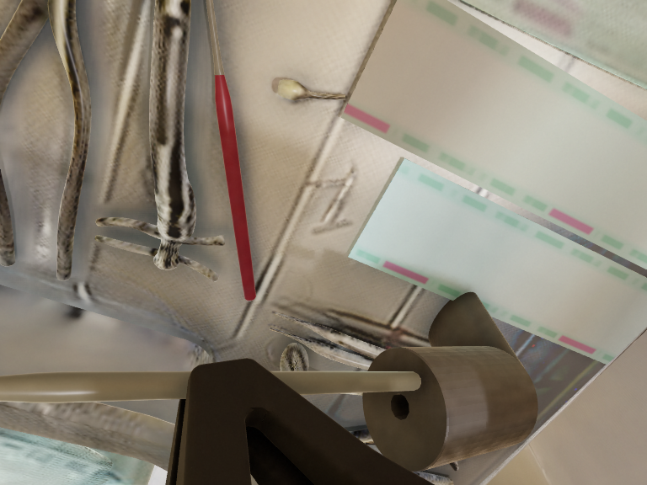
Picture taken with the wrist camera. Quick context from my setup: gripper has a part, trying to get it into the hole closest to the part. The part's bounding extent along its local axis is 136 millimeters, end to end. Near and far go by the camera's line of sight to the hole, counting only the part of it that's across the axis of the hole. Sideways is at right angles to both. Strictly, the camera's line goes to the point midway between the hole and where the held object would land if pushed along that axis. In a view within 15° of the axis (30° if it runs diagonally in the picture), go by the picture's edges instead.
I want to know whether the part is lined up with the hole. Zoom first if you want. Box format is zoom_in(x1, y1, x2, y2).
zoom_in(320, 280, 490, 450)
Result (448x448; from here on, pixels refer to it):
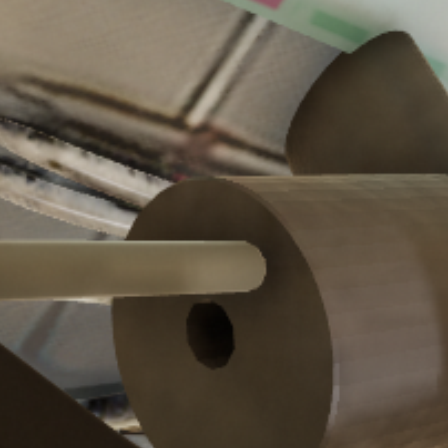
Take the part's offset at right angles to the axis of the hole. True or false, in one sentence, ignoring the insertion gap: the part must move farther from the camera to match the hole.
True, it must move farther from the camera.
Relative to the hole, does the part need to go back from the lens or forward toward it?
Back from the lens, 10.1 mm.
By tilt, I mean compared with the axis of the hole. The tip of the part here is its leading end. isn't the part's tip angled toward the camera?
yes
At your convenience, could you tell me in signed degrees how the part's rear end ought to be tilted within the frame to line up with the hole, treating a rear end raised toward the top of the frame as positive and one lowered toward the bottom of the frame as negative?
-2.7°
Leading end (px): (251, 266)
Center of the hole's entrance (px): (209, 333)
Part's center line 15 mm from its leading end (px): (150, 267)
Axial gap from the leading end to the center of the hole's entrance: 1.9 mm
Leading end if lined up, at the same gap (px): (198, 335)
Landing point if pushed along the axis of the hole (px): (262, 265)
